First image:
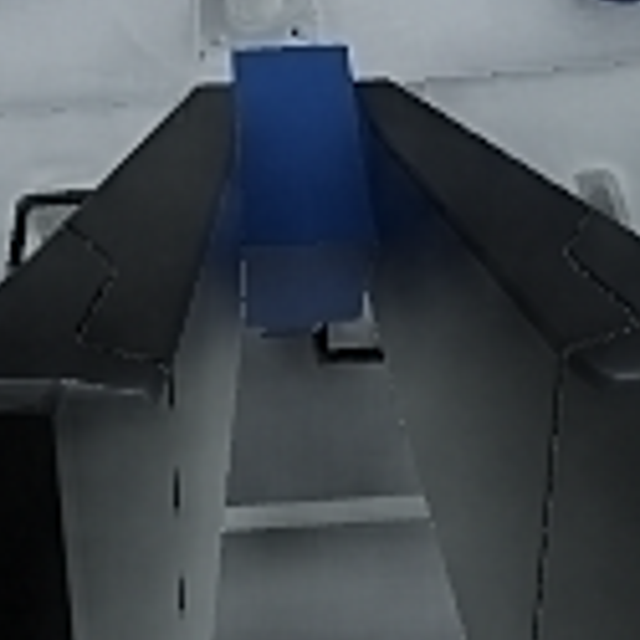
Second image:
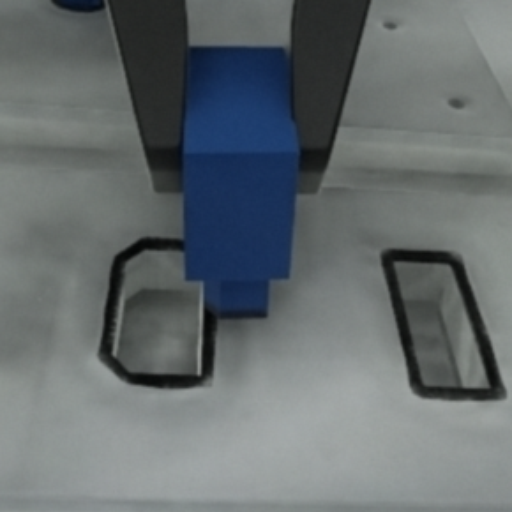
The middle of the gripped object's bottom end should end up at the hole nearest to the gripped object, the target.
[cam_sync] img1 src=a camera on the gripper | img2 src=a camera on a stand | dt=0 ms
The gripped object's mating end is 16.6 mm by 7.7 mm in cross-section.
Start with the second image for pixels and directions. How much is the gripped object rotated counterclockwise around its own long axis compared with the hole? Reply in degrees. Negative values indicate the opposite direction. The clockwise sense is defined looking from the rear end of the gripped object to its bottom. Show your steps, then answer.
Across its bottom, its midline runs from [203, 267] to [263, 266]
Matched to the hole, that would run from [203, 266] to [263, 266]
So it's rolled about 1° counterclockwise
Final answer: 1
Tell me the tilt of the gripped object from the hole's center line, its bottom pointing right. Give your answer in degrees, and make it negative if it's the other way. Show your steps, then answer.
Bottom at [233, 266]
20 mm back along its center line: [237, 142]
If it were straight, that would be at [250, 144]
The difference has a component of 13.6 px left
At about 8.62 px/mm, that's 13.6 / 8.62 = 1.6 mm
Its rear end leans asin(1.6 / 20) = 5° that way, so its bottom points right
Final answer: 5
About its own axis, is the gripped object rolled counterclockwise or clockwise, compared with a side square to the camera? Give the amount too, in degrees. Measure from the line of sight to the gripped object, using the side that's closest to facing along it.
counterclockwise, 3°
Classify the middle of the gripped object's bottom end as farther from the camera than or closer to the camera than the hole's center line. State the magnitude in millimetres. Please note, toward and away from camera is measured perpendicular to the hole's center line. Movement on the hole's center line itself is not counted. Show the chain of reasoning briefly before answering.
The second image: bottom at [233, 266], hole at [161, 304]
The first image: bottom at [290, 261], hole at [365, 259]
Let g be the gap along the axis, d the offset away from the second image's camera, and s the offset to the right in the second image
s ≈ 8.7 mm
In the second image it looks 4.9 mm out along the axis: 0.65 g + 0.76 d - 0.05 s = 4.9
In the first image it looks -0.6 mm out along the axis: 0.42 g - 0.9 d - 0.08 s = -0.6
Solving: g = 5.4 mm, d = 2.4 mm
Final answer: farther, 2.4 mm
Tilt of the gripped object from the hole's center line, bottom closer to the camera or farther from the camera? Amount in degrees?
closer, 1°
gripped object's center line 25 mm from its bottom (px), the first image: [298, 147]
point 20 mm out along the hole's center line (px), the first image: [366, 173]
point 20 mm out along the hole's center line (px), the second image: [170, 186]
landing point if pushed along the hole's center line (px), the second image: [229, 295]
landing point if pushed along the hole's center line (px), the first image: [292, 282]
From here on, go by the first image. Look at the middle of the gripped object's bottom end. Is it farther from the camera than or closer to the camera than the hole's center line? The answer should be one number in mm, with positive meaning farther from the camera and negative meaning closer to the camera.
-2.5
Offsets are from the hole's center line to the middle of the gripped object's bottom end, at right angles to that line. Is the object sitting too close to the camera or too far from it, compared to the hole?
Too close
